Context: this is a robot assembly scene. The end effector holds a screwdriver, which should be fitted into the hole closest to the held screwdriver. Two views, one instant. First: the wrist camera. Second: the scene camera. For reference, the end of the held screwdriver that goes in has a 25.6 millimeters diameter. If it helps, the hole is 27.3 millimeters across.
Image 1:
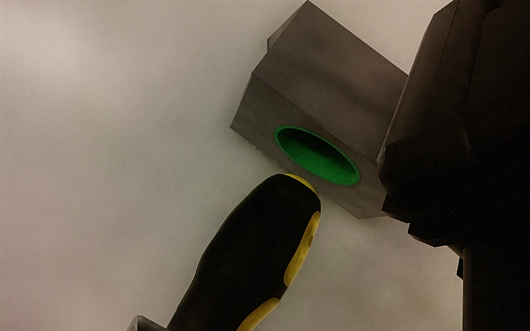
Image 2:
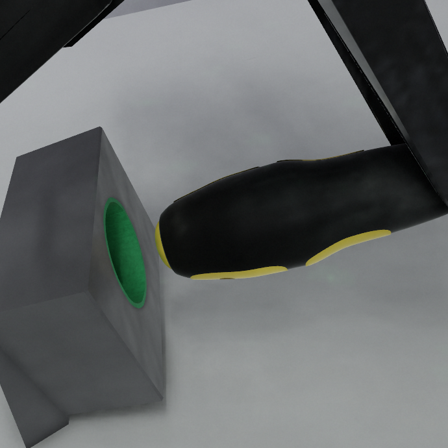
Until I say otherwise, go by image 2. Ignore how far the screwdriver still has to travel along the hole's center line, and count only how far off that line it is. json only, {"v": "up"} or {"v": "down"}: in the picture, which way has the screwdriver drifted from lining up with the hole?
{"v": "down"}
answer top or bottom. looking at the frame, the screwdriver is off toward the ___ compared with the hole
bottom
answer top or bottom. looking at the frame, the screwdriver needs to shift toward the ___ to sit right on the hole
top
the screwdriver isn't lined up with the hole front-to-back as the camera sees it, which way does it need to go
forward, toward the camera
